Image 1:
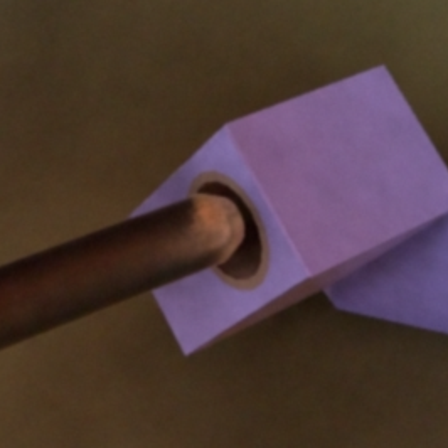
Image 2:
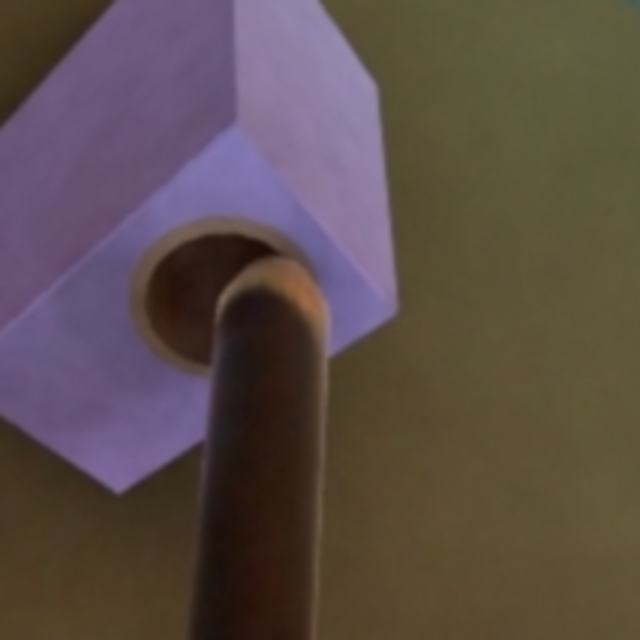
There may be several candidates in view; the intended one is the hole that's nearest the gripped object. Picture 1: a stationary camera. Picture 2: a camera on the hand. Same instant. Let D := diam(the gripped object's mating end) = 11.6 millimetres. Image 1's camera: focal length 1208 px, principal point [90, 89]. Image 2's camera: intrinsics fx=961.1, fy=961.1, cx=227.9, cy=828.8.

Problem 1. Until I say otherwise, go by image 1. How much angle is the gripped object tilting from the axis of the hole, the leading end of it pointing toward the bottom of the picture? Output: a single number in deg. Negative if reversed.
2
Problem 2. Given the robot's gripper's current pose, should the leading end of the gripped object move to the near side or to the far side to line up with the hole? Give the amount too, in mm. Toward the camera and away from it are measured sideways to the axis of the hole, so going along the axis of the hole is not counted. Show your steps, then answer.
Image 1: leading end at [230, 220], hole at [226, 230]
Image 2: leading end at [274, 288], hole at [224, 305]
Let g be the gap along the axis, d the offset away from image 1's camera, and s the offset downward in image 1
s ≈ -1.3 mm
In image 1 it looks -1.2 mm out along the axis: 0.83 g + 0.56 d = -1.2
In image 2 it looks 5.3 mm across the axis (right is positive): -0.85 d + 0.53 s = 5.3
Solving: g = 3.3 mm, d = -7.0 mm
=> Far side, 7.0 mm
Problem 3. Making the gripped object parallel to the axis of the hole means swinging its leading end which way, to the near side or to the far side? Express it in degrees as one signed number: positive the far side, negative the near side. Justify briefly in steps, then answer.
If it were straight, the gripped object would be seen about 56° from end-on
It's seen about 60° from end-on
Its back end leans 60 - 56 = 4° to the far side, so its leading end points to the near side
=> 4
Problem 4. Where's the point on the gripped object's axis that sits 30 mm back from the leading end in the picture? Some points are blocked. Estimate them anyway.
[68, 282]
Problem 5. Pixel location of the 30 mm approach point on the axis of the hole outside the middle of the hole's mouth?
[78, 295]
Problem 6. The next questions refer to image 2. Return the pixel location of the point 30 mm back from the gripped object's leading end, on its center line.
[257, 533]
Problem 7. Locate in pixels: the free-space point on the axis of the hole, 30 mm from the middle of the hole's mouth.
[228, 535]
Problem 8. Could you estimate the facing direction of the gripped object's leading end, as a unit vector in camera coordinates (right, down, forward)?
[0.07, -0.94, 0.32]
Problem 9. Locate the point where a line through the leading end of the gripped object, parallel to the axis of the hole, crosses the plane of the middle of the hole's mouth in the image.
[273, 265]
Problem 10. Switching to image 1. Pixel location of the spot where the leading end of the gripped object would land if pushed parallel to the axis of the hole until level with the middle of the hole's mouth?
[245, 213]
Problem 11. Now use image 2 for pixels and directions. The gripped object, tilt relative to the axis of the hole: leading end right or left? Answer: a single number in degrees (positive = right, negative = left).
5
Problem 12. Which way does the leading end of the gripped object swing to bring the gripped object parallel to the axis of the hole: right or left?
Left
